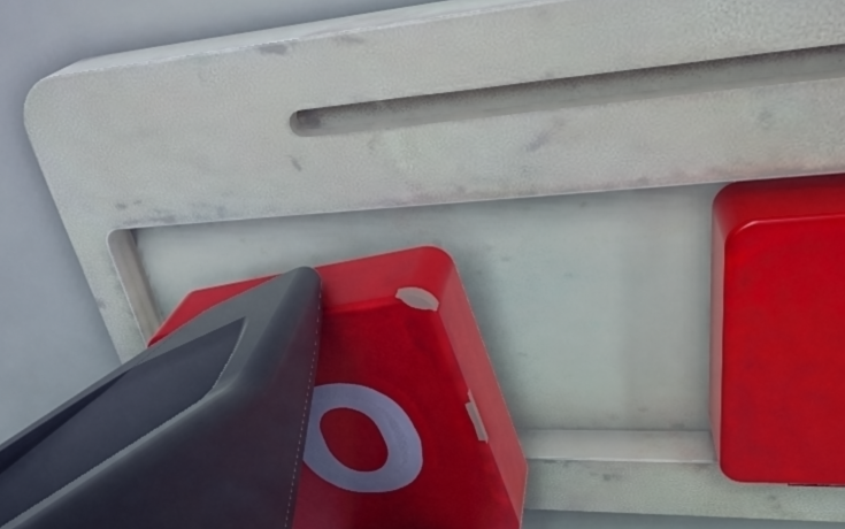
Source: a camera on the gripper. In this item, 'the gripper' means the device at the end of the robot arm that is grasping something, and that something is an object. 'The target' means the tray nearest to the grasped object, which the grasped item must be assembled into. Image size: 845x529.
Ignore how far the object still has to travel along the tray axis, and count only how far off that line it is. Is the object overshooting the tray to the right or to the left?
left
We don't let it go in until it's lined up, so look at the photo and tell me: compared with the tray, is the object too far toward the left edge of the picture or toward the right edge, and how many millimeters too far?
Toward the left edge, 4.0 mm
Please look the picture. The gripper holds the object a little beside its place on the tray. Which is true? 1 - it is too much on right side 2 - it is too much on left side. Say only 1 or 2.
2
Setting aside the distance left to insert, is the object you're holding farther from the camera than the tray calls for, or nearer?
Farther
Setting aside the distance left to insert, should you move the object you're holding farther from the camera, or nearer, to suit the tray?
Nearer
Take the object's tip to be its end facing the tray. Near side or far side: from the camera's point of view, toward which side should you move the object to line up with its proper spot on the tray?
Near side
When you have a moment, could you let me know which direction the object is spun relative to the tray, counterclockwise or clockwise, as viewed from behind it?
Counterclockwise
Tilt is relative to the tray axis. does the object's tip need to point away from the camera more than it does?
yes
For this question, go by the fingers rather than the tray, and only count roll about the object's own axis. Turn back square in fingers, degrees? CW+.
-6°
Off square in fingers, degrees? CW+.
+6°
